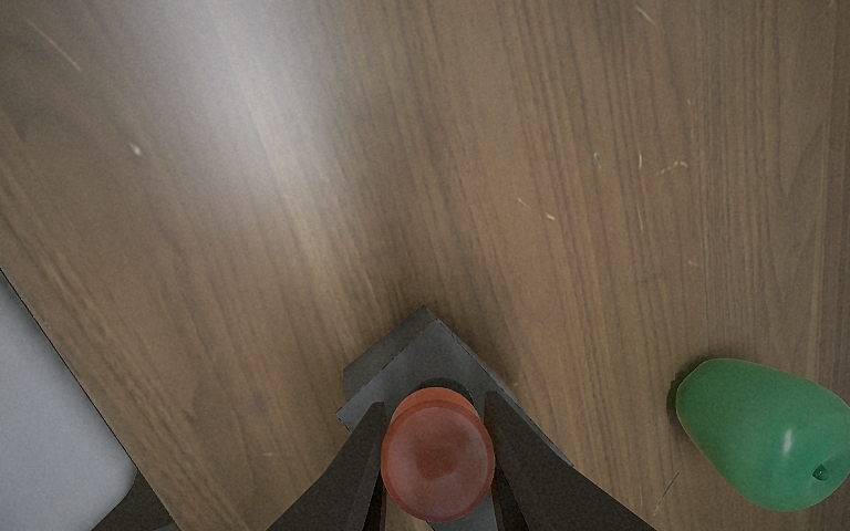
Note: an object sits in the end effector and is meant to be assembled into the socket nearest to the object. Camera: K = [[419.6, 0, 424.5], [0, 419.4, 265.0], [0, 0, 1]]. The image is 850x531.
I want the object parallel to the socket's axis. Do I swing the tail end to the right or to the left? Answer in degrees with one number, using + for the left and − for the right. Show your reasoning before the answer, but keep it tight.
Leading end at [435, 436]
20 mm back along its center line: [437, 454]
If it were straight, that would be at [438, 452]
The difference has a component of 1.2 px to the left
At about 4.17 px/mm, that's 1.2 / 4.17 = 0.3 mm
Its tail end leans asin(0.3 / 20) = 1° that way, so its leading end points to the right
Answer: -1
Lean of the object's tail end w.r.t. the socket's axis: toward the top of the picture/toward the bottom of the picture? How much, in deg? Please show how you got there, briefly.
Leading end at [435, 436]
20 mm back along its center line: [437, 454]
If it were straight, that would be at [438, 452]
The difference has a component of 2.4 px toward the bottom of the picture
At about 4.47 px/mm, that's 2.4 / 4.47 = 0.5 mm
Its tail end leans asin(0.5 / 20) = 1° that way, so its leading end points toward the top of the picture
Answer: 1° down
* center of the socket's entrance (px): [440, 417]
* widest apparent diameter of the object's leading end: 100 px
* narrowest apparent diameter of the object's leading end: 95 px
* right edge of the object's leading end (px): [483, 436]
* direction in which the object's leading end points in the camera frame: [0.01, 0.18, 0.98]
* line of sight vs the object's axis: 12°
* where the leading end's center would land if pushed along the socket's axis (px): [432, 417]
